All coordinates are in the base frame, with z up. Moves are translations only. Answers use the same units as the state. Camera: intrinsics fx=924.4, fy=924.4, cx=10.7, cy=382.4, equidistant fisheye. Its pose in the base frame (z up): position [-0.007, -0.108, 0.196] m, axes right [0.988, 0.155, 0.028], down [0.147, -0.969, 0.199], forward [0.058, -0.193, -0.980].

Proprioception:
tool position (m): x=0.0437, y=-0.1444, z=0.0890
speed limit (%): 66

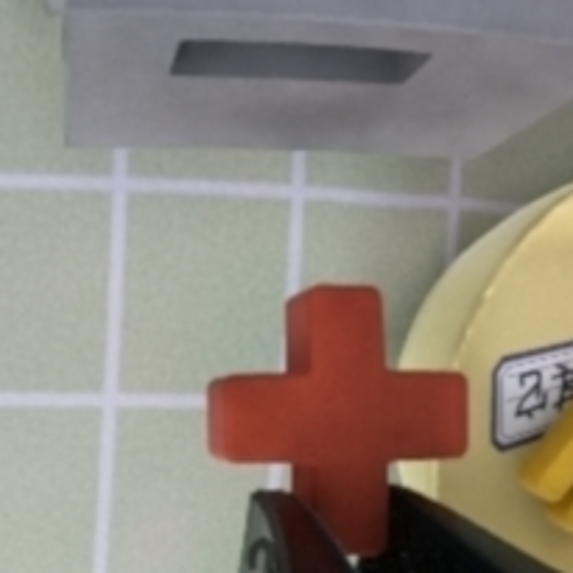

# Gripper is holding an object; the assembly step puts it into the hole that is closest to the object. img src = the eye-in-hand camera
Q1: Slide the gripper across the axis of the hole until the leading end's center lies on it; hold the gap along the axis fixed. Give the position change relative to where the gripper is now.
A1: x=-0.0056, y=0.0009, z=0.0079
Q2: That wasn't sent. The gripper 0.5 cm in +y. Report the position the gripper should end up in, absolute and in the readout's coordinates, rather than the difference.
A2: x=0.0437, y=-0.1394, z=0.0890
